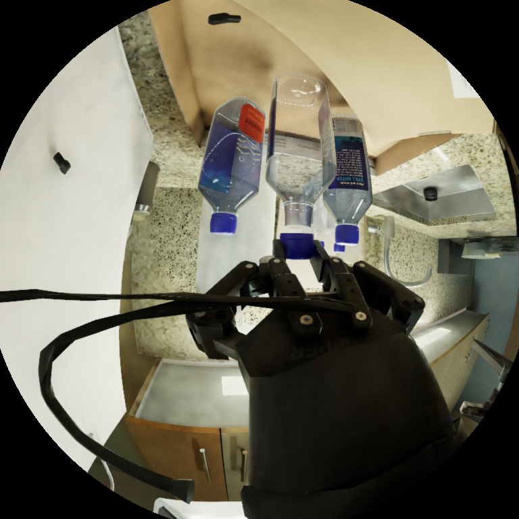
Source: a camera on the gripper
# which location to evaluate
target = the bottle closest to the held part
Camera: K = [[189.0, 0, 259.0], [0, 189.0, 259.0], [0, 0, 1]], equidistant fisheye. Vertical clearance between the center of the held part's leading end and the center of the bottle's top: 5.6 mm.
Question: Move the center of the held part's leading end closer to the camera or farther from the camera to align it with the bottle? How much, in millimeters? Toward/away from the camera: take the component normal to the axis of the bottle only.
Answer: Unclear from this view: somewhere between 11.0 mm closer and 11.0 mm farther. A closer look or another angle would help.

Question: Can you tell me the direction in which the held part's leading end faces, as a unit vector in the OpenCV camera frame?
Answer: [0.00, -0.99, -0.13]

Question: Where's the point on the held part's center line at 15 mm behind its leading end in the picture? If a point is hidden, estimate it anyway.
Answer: [296, 250]

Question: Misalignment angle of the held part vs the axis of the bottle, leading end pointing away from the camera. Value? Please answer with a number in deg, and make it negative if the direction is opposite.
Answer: -7

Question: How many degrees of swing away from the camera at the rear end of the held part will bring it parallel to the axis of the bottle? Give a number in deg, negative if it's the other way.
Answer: -7

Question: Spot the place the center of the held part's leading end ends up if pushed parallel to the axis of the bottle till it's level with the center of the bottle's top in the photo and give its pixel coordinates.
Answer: [297, 226]

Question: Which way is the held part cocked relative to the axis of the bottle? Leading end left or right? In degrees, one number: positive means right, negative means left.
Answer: -3

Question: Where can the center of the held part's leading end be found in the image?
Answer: [296, 233]

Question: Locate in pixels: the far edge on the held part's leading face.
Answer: [296, 233]

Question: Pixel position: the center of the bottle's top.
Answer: [297, 227]
